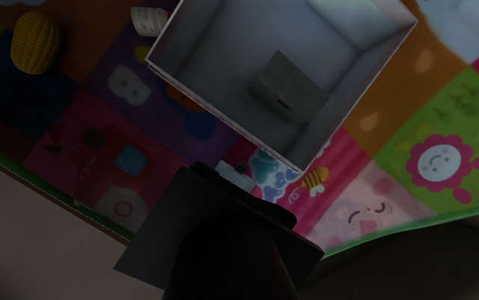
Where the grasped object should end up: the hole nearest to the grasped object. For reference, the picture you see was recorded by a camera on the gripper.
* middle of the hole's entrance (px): [283, 104]
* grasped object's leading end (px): [244, 162]
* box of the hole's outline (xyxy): [276, 99, 289, 108]
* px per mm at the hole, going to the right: 0.9
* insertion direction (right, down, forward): [0.59, -0.81, -0.07]
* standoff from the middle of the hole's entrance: 79.1 mm
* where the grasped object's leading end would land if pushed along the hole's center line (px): [285, 106]
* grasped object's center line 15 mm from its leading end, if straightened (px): [236, 173]
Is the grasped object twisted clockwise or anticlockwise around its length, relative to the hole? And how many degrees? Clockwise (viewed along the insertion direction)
Can't tell exactly from this view: probably between 27° clockwise and 20° anticlockwise. A closer look or another angle would help.
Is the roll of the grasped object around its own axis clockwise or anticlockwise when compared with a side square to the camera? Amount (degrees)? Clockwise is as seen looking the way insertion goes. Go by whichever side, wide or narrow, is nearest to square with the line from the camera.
Unclear from this view: probably between 38° clockwise and 8° anticlockwise. I'd look again from closer, or from another side.
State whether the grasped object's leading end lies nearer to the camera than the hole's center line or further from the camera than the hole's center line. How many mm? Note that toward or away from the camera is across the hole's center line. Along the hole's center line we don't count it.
Hard to tell from this view: somewhere between 5.0 mm nearer and 9.0 mm further. I'd look again from closer, or from another side.
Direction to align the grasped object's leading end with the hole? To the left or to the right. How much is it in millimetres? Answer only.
left, 3.6 mm
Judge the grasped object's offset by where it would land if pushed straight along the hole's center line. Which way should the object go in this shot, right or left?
It should go left.
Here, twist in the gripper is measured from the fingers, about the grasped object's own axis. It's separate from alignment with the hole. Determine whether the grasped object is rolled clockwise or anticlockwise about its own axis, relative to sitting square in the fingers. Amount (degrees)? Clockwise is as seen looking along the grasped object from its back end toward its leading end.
Unclear from this view: probably between 17° clockwise and 29° anticlockwise. I'd look again from closer, or from another side.
